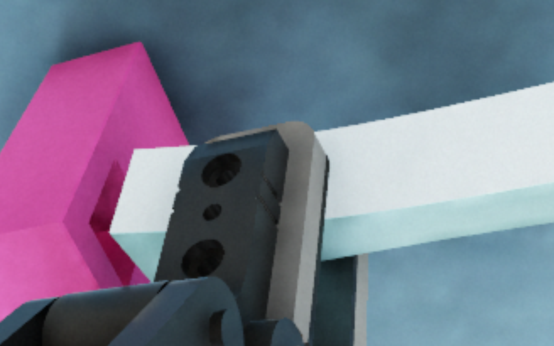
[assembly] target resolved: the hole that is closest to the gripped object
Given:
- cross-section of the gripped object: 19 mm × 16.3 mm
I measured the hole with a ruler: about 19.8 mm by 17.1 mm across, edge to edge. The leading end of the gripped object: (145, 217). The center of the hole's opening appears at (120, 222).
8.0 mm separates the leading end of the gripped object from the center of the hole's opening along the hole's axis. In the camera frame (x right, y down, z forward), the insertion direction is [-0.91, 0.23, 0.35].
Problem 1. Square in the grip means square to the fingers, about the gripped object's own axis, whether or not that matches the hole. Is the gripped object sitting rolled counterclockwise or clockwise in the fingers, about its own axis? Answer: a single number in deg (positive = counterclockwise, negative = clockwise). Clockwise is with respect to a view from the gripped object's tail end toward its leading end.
0
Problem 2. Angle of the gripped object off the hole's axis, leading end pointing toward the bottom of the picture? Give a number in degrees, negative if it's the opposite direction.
0
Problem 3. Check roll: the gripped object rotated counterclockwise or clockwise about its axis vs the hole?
counterclockwise
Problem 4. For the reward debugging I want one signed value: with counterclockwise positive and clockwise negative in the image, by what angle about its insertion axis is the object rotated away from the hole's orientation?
11°
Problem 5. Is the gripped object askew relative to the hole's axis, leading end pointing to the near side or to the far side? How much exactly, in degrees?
far side, 7°
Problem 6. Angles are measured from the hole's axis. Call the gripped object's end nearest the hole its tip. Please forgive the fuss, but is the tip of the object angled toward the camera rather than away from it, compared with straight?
No
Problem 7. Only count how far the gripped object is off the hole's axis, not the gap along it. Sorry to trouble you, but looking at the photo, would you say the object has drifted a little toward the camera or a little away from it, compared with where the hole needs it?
toward
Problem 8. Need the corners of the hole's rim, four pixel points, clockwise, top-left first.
(115, 156), (149, 222), (126, 292), (88, 222)
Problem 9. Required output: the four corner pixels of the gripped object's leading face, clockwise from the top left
(134, 149), (176, 204), (155, 287), (108, 232)
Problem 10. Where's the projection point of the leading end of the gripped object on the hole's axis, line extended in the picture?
(158, 215)
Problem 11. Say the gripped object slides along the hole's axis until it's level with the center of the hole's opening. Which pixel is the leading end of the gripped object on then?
(105, 225)
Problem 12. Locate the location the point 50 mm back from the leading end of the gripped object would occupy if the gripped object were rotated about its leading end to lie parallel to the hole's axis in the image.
(423, 162)
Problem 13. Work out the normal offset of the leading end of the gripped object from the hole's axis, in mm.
6.5 mm
